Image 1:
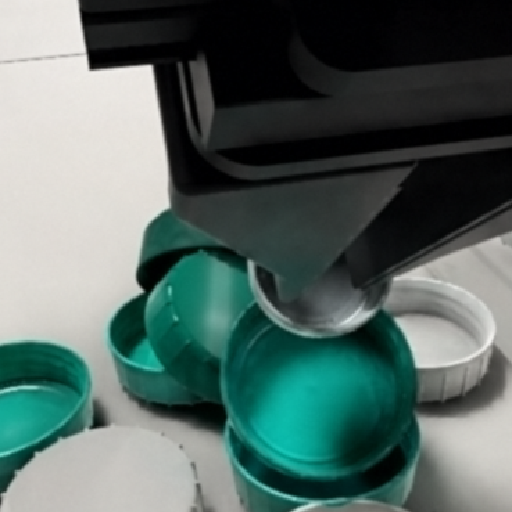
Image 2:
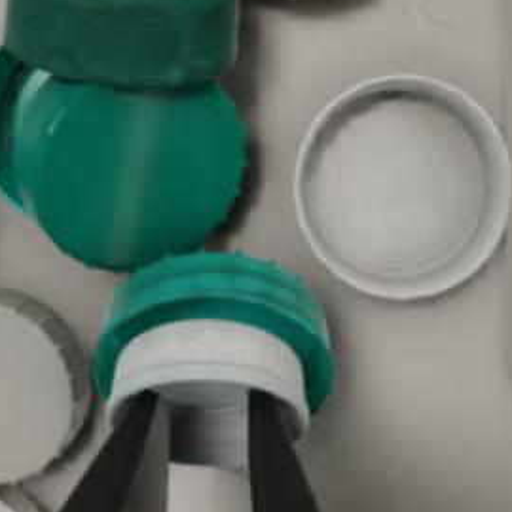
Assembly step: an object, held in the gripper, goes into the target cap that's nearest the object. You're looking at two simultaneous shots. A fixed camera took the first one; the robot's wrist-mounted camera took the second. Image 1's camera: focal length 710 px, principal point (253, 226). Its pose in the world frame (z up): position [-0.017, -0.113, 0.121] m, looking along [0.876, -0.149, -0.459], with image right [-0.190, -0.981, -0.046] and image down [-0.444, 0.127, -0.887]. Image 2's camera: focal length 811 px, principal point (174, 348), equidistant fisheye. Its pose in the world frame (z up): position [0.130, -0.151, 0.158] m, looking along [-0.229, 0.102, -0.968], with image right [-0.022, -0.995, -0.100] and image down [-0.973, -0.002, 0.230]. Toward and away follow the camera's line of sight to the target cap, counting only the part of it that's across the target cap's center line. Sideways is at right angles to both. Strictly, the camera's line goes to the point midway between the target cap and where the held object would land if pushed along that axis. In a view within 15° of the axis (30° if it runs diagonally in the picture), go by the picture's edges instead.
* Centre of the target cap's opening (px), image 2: (212, 380)
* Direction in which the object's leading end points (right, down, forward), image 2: [0.05, -0.86, 0.51]
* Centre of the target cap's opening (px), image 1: (319, 372)
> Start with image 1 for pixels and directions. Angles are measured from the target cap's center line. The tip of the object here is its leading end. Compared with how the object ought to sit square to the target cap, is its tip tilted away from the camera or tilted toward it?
Away from the camera
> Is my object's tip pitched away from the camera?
Yes.
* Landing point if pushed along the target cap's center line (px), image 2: (212, 309)
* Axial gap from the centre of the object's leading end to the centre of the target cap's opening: 10.7 mm
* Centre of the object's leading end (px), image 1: (312, 273)
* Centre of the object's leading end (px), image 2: (209, 364)
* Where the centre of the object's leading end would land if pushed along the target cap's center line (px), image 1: (305, 292)
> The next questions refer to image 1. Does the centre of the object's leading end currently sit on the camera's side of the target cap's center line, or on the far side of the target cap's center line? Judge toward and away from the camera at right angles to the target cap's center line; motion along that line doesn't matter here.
Far side
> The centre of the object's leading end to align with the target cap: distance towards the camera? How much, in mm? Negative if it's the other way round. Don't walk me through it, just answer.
14.5
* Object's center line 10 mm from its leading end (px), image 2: (206, 427)
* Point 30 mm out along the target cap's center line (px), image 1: (348, 325)
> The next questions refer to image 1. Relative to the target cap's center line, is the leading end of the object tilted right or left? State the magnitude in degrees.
Left, 5.4°
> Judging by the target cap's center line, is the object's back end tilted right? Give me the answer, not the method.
Yes
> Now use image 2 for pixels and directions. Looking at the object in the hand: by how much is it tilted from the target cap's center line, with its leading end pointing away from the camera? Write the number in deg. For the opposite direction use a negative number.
-9.1
